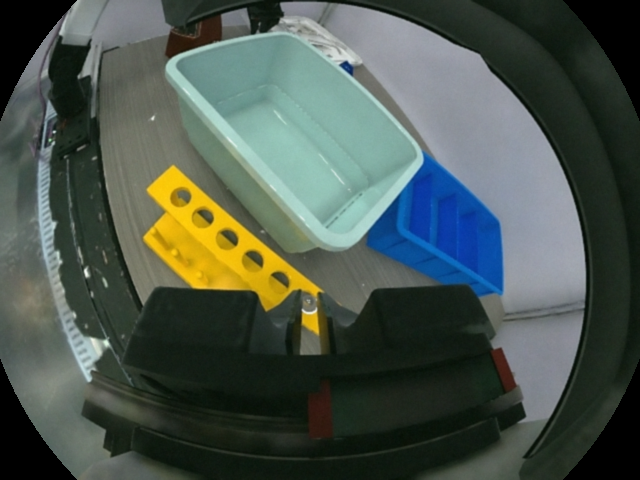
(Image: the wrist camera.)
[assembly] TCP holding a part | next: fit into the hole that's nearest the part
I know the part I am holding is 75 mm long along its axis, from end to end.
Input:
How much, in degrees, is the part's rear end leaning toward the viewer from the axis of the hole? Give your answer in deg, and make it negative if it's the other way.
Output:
21

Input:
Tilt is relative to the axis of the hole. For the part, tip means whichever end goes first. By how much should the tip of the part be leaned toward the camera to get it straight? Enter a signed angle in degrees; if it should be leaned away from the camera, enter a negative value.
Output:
21°

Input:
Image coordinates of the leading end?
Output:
(308, 301)

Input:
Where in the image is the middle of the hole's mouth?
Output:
(306, 301)

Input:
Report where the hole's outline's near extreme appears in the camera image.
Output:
(295, 302)

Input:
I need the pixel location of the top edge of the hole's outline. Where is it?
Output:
(305, 290)

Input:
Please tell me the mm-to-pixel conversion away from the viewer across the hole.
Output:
1.0

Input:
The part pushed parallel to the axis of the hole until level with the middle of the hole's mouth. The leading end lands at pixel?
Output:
(306, 301)

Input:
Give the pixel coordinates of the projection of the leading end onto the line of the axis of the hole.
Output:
(308, 301)

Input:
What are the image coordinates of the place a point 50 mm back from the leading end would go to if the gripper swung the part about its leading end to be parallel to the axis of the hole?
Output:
(332, 298)
